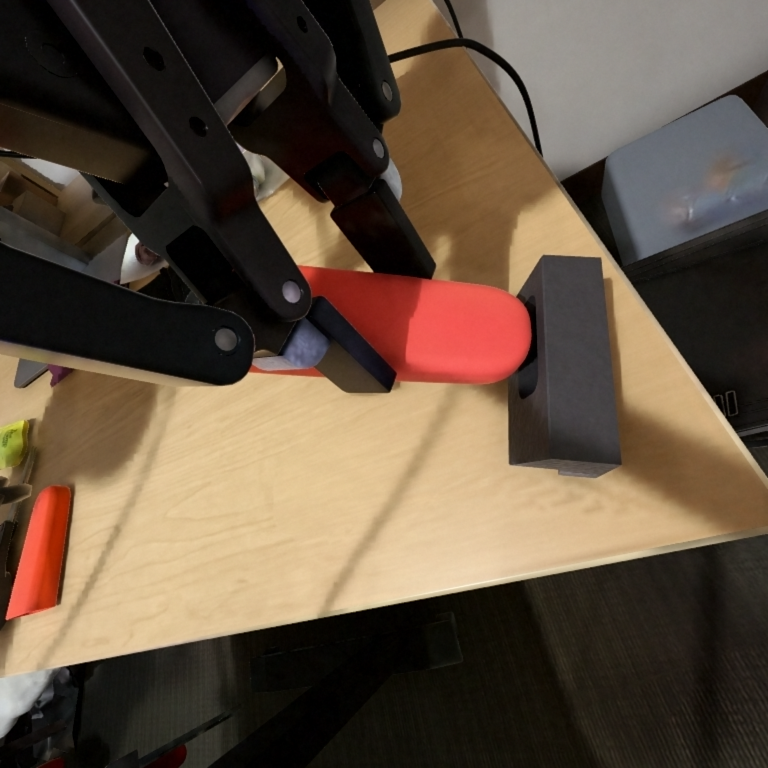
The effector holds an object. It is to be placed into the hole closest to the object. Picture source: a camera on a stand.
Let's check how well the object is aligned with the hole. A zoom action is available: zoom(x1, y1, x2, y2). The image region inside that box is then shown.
zoom(250, 190, 560, 500)
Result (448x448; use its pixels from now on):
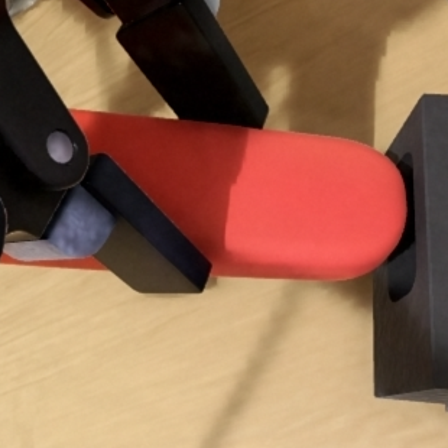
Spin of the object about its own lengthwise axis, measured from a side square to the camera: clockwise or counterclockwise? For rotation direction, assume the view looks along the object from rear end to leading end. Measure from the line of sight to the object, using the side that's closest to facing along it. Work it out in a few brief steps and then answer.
Across its leading end, its midline runs from (396, 180) to (399, 249)
Square to the camera, that would run from (403, 174) to (392, 252)
So it's rolled about 30° counterclockwise
Answer: Counterclockwise
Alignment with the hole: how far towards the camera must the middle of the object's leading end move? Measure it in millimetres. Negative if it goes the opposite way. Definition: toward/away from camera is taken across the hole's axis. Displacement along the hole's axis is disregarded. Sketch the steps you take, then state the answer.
Leading end at (397, 214), hole at (399, 227)
Gap along the axis ≈ 2.3 mm
Pushed straight in, it lands at (407, 214)
Its miss has a component of 5.5 px closer to the camera
Scale that way ≈ 1.35 px/mm
Offset = 5.5 / 1.35 = 4.1 mm
Answer: -4.1
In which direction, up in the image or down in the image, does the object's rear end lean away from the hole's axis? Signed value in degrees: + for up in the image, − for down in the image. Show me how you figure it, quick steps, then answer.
Leading end at (397, 214)
50 mm back along its center line: (201, 198)
If it were straight, that would be at (200, 201)
The difference has a component of 2.3 px up in the image
At about 3.91 px/mm, that's 2.3 / 3.91 = 0.6 mm
Its rear end leans asin(0.6 / 50) = 1° that way, so its leading end points down in the image
Answer: 1
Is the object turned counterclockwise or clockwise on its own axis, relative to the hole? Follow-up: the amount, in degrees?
Counterclockwise, 5°
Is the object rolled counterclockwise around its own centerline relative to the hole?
Yes
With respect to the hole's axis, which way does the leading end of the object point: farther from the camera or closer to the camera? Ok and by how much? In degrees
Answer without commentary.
0°
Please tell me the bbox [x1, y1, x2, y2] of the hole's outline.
[386, 152, 416, 301]
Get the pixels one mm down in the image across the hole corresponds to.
3.9
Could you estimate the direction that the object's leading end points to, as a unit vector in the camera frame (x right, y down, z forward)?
[0.99, 0.09, -0.06]
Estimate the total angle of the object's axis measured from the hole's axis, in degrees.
1°
